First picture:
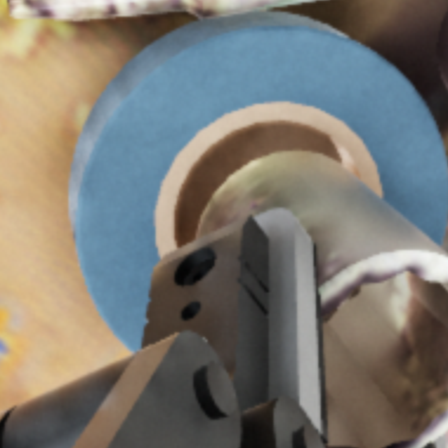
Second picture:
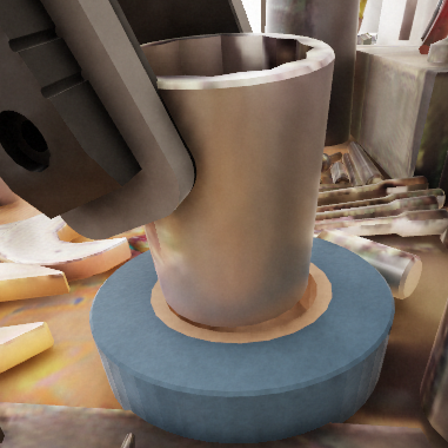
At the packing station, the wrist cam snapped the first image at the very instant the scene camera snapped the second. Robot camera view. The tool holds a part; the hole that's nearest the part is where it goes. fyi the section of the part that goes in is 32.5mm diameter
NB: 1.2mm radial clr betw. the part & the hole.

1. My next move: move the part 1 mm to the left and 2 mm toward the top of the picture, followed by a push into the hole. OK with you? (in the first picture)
No. Swing the part's back end 5 degrees to the left and 5 degrees toward the top of the picture, pivoting on its leading end. Then make that move, and slide it straight in.
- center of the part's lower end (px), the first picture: (283, 237)
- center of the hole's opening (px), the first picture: (271, 216)
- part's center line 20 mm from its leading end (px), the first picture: (329, 293)
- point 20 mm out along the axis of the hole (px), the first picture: (304, 261)
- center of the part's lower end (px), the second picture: (234, 276)
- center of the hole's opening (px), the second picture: (241, 287)
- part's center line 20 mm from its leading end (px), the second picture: (227, 188)
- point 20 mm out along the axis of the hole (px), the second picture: (236, 200)
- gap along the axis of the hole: 4 mm
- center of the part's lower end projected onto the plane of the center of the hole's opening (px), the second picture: (235, 292)
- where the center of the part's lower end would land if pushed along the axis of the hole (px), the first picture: (277, 228)
